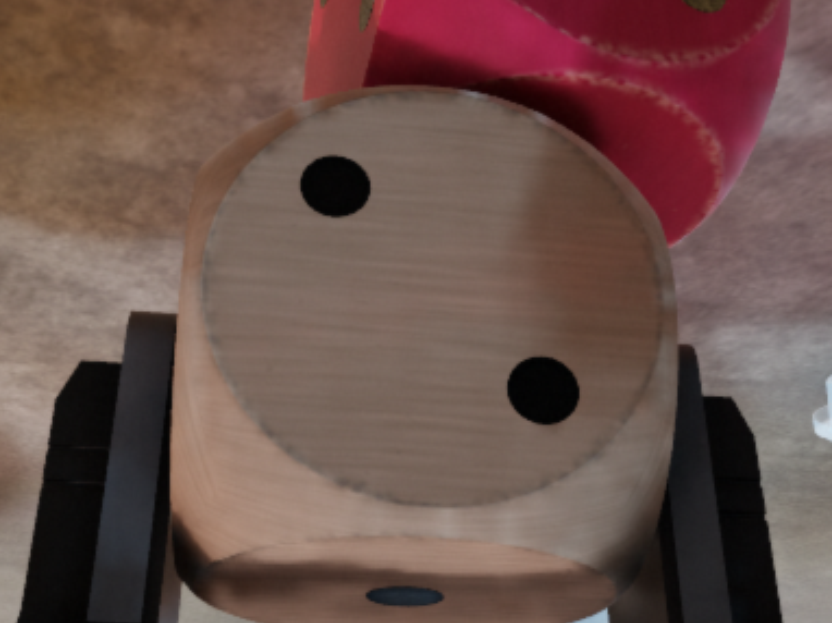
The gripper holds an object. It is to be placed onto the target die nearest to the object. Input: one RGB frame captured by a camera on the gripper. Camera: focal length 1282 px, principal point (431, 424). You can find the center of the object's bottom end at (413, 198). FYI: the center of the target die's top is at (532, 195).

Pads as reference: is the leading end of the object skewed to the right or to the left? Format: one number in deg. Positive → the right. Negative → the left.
0.3
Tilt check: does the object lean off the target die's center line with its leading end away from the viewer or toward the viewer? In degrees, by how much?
toward, 1.6°
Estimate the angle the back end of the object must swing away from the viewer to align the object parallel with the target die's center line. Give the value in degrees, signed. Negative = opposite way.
-1.6
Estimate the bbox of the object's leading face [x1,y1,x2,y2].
[214, 76, 613, 290]
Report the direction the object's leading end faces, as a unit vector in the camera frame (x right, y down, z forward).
[0.01, -0.93, 0.37]
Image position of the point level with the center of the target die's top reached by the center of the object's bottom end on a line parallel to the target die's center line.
(413, 190)
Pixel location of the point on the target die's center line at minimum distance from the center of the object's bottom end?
(532, 203)
